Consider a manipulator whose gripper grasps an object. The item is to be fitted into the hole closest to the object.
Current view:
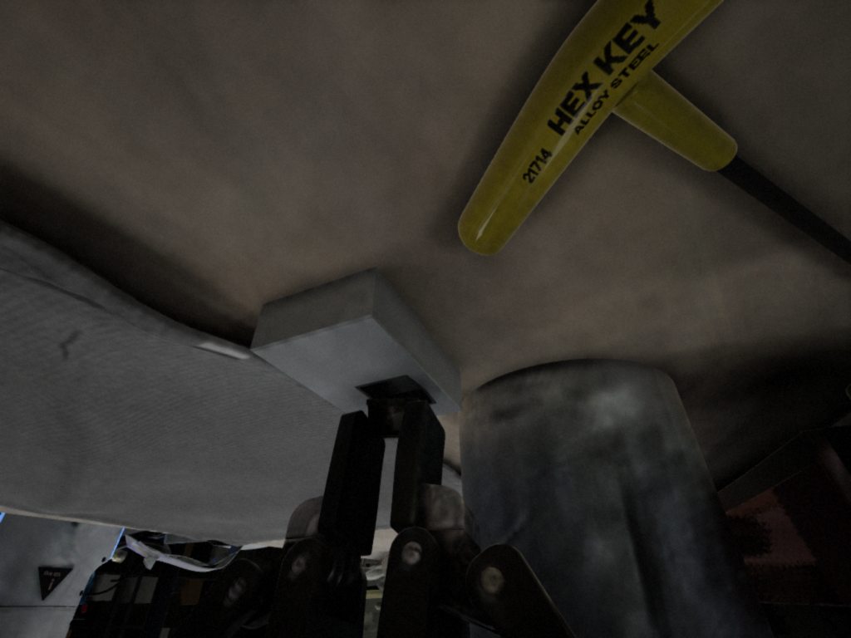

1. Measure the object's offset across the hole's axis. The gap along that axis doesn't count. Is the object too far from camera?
No

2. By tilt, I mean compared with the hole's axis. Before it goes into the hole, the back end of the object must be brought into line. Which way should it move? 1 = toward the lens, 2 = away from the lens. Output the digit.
1
